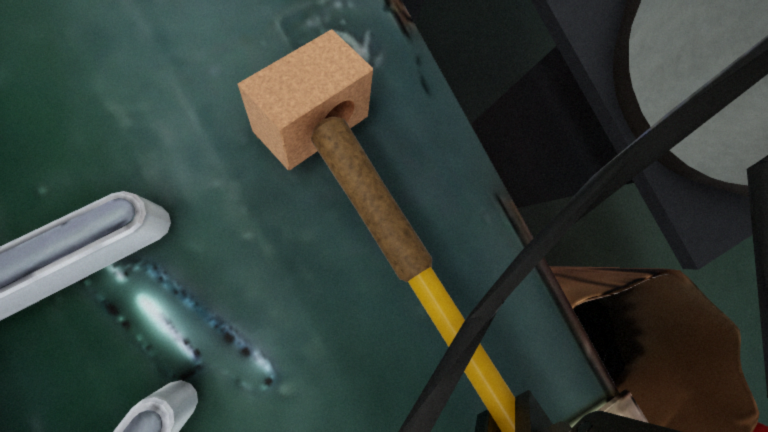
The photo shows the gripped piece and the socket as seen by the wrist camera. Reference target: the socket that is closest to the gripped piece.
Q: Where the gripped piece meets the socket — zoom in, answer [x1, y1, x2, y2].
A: [260, 40, 460, 240]
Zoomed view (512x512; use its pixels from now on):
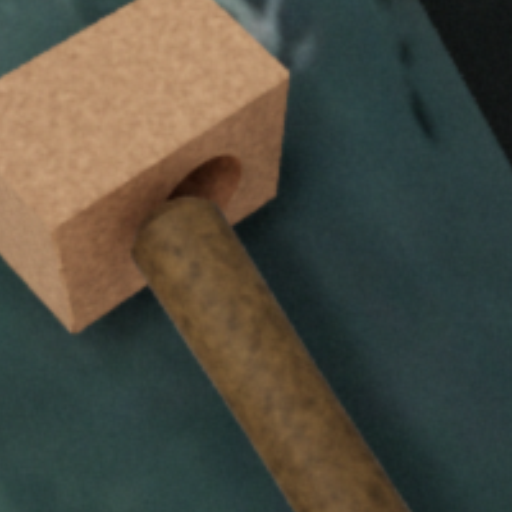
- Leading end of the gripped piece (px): [167, 221]
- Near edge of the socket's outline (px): [182, 179]
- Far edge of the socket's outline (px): [216, 217]
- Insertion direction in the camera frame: [-0.67, -0.71, 0.22]
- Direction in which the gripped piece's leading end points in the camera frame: [-0.53, -0.82, 0.20]
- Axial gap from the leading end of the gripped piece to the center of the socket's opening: 3.5 mm
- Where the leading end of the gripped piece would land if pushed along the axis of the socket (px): [155, 208]
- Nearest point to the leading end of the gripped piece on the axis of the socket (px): [211, 211]
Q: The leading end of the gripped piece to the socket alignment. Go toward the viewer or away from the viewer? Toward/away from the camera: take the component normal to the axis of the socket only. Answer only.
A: Away
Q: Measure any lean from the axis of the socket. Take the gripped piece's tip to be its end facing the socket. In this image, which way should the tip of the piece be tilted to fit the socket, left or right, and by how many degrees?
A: Left, 10 degrees
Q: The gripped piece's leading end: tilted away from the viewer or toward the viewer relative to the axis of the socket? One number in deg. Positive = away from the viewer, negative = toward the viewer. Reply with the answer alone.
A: 0
